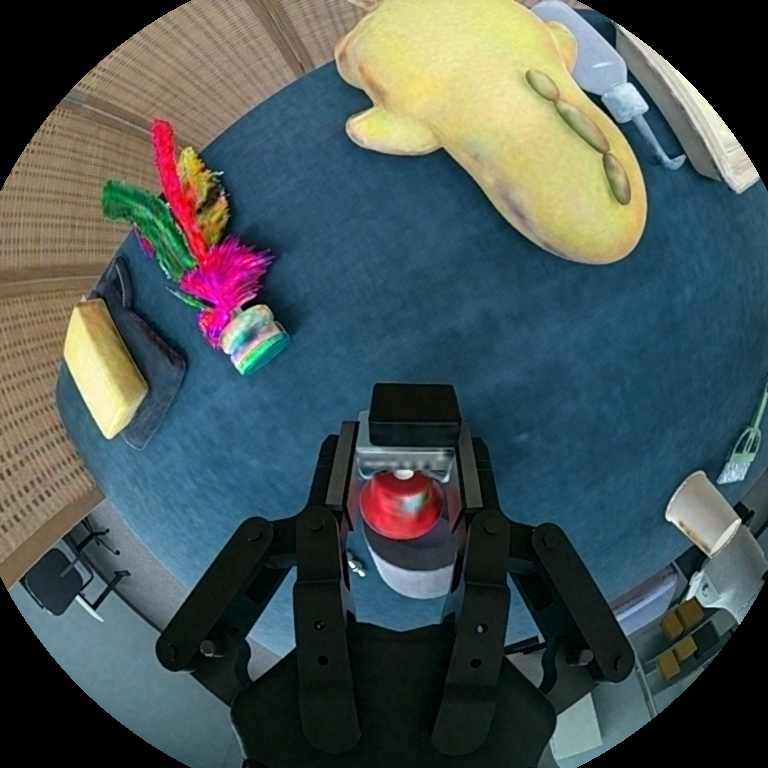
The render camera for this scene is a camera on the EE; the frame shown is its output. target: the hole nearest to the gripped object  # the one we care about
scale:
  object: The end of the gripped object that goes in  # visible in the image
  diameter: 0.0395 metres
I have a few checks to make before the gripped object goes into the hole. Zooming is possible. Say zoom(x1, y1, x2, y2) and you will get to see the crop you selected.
zoom(240, 280, 530, 570)
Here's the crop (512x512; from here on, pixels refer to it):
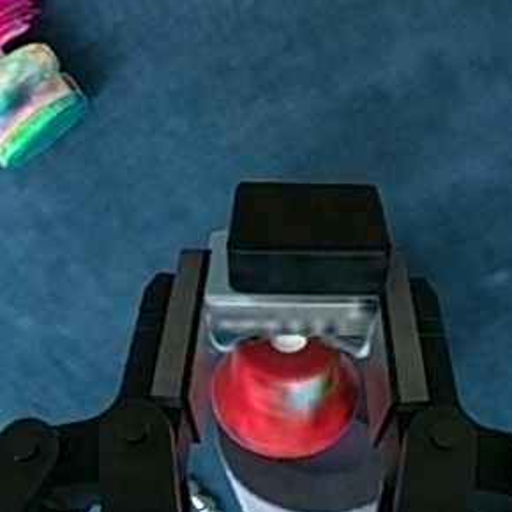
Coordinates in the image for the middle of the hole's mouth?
(323, 416)
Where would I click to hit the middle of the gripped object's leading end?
(285, 397)
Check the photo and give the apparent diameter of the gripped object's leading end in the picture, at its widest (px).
141 px
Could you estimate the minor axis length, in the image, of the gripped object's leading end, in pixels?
115 px
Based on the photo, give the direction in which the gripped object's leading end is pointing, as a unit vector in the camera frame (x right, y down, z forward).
[0.01, 0.83, 0.55]
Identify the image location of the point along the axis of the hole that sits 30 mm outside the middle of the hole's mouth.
(319, 359)
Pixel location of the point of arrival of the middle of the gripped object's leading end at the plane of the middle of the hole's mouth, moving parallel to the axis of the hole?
(290, 431)
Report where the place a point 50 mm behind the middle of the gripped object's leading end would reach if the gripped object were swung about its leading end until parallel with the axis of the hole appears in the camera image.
(263, 266)
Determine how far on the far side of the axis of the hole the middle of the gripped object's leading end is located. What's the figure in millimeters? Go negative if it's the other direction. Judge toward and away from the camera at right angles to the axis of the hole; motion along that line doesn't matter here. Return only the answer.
-4
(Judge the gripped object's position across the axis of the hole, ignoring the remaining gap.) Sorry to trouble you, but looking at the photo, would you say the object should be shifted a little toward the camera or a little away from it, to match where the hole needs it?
away
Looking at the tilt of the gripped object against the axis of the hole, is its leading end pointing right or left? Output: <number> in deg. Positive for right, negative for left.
-7
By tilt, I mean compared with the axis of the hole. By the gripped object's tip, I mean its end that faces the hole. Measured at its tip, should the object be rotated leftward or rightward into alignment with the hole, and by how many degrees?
Rightward, 7°
